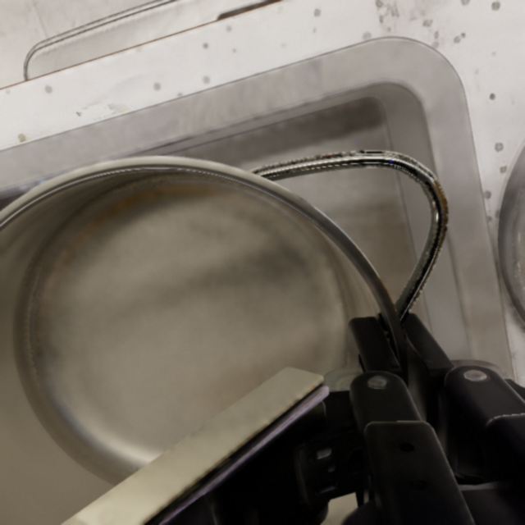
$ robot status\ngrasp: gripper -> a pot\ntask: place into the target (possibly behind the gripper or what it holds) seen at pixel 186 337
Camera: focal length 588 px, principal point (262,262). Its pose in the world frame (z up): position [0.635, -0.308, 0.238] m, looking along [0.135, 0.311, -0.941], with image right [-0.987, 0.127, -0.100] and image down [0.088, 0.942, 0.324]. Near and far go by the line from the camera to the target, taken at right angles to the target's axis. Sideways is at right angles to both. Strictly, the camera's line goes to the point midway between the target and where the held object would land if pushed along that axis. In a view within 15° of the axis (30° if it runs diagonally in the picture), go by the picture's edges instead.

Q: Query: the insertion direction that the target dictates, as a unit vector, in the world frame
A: [0.00, 0.00, -1.00]

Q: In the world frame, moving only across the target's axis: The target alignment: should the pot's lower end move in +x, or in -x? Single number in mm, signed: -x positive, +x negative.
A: -12.2

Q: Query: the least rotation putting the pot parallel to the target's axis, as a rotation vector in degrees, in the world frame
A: [-6, 7, 0]

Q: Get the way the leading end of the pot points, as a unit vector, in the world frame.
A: [0.12, 0.11, -0.99]

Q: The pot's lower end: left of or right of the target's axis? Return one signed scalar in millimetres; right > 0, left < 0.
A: 1.4

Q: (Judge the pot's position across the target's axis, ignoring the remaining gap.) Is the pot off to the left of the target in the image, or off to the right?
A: It's off to the right.

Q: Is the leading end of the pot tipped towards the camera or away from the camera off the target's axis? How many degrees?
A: Away, 9°

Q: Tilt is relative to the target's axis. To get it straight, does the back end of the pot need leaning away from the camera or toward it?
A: Away from the camera

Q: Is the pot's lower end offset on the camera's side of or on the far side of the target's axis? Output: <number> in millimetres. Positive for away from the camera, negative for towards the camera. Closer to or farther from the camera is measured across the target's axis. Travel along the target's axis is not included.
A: -20.2

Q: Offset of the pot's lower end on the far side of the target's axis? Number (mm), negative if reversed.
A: -20.2

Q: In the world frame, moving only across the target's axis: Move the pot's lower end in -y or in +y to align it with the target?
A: +y

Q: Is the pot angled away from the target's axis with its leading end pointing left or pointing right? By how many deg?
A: Left, 2°

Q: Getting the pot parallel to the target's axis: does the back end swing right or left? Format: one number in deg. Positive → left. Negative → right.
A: 2
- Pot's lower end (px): (193,331)
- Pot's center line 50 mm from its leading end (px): (173,388)
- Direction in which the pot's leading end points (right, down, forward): [0.00, -0.20, 0.98]
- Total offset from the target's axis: 20.3 mm
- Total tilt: 9°
